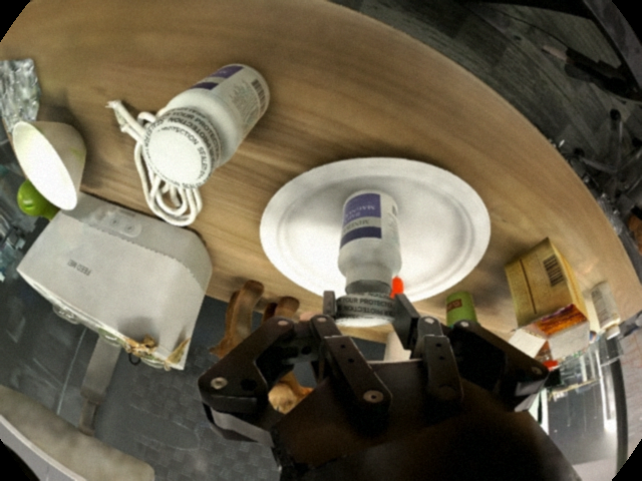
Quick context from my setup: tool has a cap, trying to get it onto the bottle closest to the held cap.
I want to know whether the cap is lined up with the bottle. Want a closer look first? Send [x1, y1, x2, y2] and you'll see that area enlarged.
[290, 240, 400, 350]
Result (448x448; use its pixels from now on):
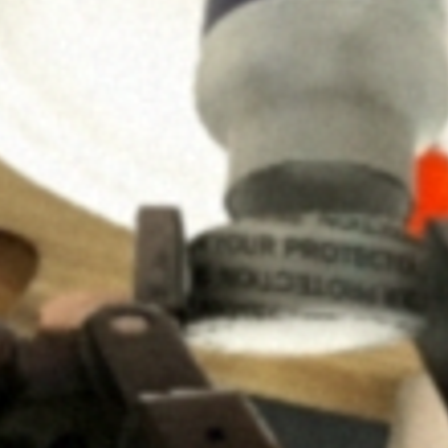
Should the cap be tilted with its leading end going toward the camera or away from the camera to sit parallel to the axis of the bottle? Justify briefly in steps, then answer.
If it were straight, the cap would be seen about 63° from end-on
It's seen about 76° from end-on
Its rear end leans 76 - 63 = 13° away from the camera, so its leading end points toward the camera
So: Away
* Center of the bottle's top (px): x=320, y=209
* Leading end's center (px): x=301, y=244
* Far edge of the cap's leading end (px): x=298, y=271
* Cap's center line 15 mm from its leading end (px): x=302, y=336
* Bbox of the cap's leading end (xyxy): [180, 209, 420, 271]
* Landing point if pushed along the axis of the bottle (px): x=303, y=208
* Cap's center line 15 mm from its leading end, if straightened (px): x=295, y=330
